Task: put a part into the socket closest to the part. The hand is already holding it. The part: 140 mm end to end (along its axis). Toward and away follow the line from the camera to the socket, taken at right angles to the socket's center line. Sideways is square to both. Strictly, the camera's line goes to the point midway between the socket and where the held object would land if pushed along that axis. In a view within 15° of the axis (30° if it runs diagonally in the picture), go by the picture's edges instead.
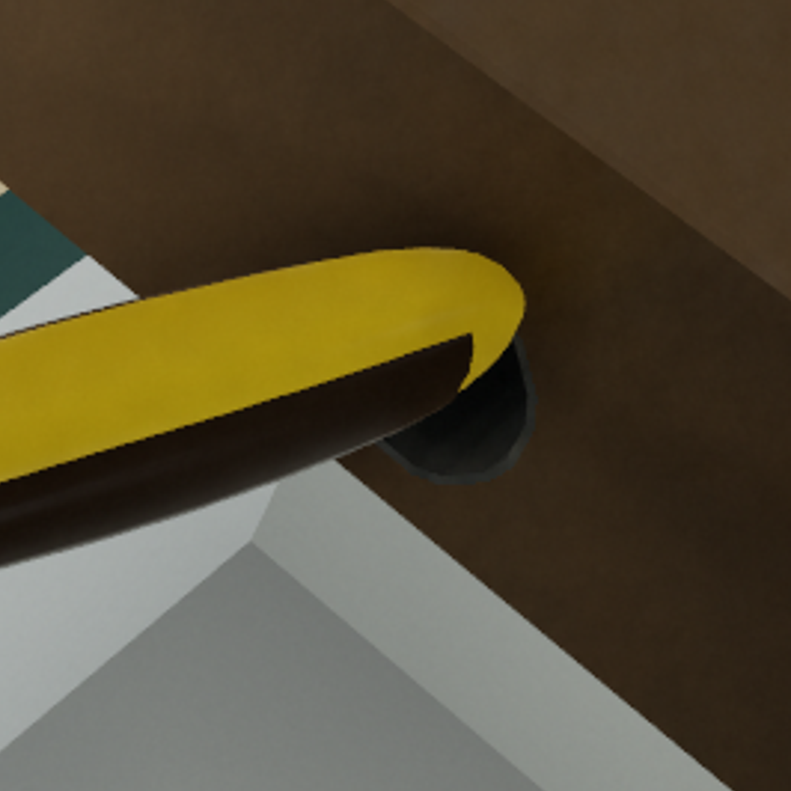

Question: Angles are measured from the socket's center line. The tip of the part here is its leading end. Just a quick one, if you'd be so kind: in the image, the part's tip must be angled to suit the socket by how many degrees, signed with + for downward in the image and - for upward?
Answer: -18°

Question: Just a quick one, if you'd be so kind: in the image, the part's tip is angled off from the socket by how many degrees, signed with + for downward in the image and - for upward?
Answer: +18°

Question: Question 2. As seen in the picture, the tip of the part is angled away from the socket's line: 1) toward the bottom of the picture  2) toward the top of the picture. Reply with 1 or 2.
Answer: 1

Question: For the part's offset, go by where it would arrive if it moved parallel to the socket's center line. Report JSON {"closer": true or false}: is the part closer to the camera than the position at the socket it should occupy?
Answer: {"closer": true}

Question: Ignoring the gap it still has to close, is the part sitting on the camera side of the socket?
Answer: Yes

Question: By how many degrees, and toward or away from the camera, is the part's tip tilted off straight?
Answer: 5 degrees, toward the camera.

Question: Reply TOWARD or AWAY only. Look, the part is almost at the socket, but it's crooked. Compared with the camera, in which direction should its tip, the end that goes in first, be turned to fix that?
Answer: AWAY

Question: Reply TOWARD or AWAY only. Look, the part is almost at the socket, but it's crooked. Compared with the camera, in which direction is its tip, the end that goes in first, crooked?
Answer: TOWARD
